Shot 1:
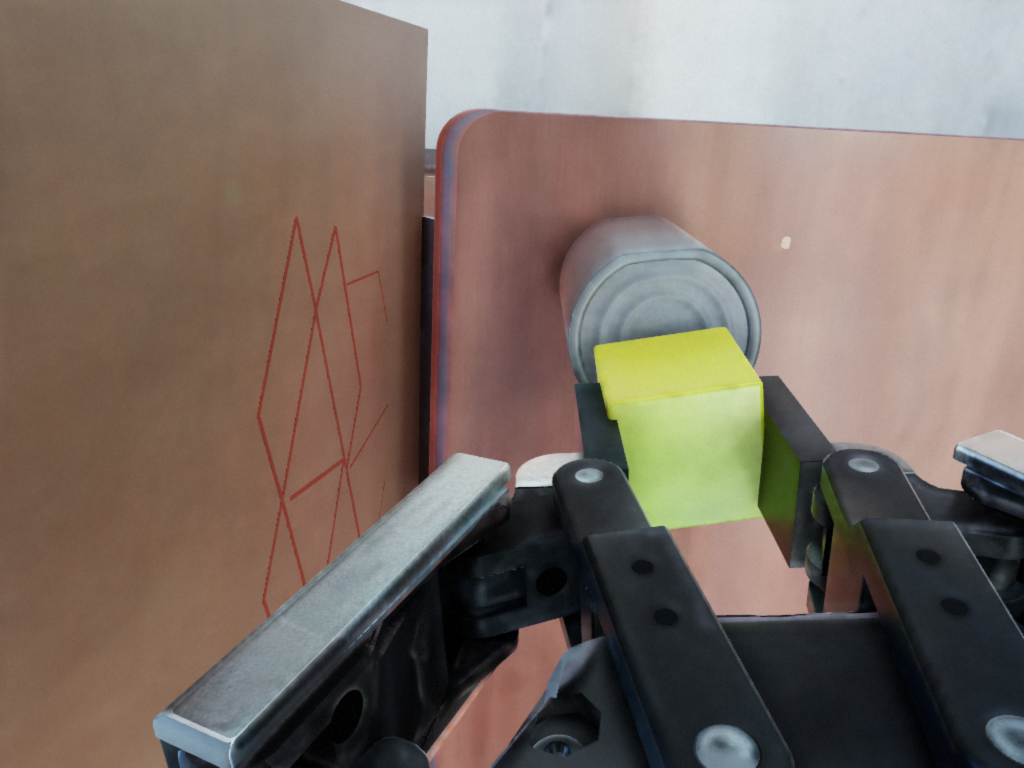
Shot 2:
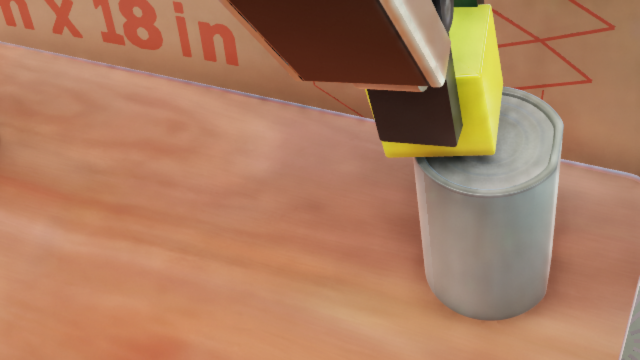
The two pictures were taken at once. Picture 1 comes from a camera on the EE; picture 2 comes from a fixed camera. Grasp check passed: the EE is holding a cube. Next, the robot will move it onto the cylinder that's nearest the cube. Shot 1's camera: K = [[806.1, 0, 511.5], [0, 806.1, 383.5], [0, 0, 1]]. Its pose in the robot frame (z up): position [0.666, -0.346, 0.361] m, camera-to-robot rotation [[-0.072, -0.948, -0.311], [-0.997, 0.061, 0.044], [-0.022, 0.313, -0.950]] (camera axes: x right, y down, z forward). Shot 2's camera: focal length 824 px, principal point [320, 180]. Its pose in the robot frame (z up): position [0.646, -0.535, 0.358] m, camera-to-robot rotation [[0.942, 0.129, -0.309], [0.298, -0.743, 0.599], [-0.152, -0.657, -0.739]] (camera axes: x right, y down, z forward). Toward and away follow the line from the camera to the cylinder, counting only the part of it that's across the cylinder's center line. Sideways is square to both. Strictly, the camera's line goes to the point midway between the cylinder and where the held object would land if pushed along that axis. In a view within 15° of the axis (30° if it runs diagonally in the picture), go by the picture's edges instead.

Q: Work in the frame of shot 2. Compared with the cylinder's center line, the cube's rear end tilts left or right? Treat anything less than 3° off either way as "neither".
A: left

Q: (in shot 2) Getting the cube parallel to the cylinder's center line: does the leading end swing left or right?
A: left

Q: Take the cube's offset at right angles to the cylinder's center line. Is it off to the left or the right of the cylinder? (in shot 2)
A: left

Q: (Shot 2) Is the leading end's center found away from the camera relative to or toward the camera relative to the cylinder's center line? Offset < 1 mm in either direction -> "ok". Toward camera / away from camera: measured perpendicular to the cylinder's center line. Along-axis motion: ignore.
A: away

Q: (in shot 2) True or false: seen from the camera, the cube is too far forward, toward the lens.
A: False

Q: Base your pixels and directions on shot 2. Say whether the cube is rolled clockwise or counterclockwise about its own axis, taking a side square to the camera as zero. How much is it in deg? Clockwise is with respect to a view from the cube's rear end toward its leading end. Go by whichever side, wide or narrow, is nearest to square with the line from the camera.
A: 15.9° clockwise
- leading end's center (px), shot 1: [664, 396]
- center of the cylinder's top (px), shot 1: [664, 338]
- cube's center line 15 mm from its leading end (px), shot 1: [676, 428]
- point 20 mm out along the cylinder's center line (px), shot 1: [679, 364]
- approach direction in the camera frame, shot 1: [0.02, -0.31, 0.95]
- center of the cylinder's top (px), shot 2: [488, 139]
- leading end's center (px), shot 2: [445, 120]
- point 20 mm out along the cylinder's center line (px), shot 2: [487, 86]
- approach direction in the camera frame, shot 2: [0.15, 0.66, 0.74]
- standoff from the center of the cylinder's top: 4.8 mm
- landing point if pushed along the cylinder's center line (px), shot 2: [446, 132]
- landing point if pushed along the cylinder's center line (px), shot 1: [661, 390]

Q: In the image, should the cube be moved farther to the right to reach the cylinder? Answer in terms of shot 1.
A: Yes

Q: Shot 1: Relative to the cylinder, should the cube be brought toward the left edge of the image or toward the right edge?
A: It should be brought toward the right edge.
